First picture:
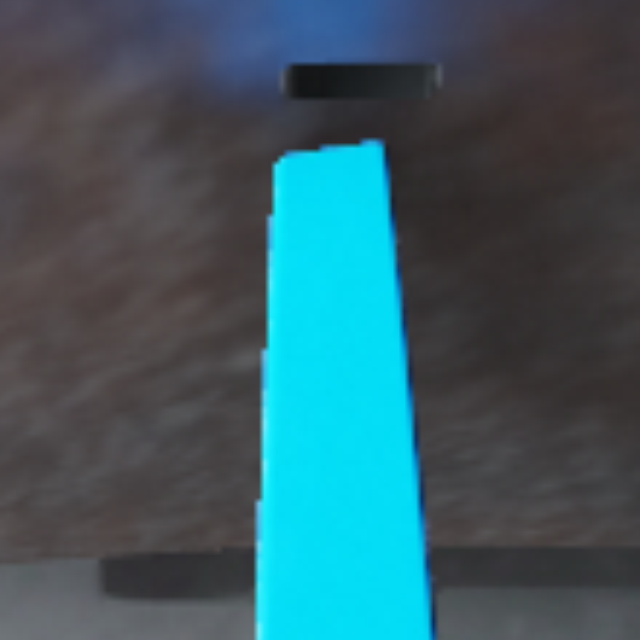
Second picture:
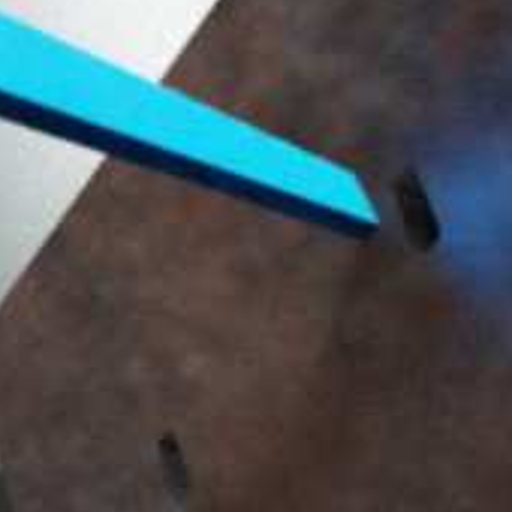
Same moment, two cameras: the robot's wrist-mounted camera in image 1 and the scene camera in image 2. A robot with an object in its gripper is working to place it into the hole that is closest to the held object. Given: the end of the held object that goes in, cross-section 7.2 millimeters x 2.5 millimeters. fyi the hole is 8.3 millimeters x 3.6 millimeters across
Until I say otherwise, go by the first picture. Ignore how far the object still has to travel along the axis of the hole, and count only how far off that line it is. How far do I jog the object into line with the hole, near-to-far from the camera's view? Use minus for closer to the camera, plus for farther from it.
-2.9 mm

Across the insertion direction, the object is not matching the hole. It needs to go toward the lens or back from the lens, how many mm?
Toward the lens, 2.9 mm.

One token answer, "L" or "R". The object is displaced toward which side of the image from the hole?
L

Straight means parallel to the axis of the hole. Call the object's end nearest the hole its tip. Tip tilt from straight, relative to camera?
10° away from the camera.

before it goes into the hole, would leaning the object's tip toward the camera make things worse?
no

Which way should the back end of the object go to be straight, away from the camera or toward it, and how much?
Away from the camera, 10 degrees.
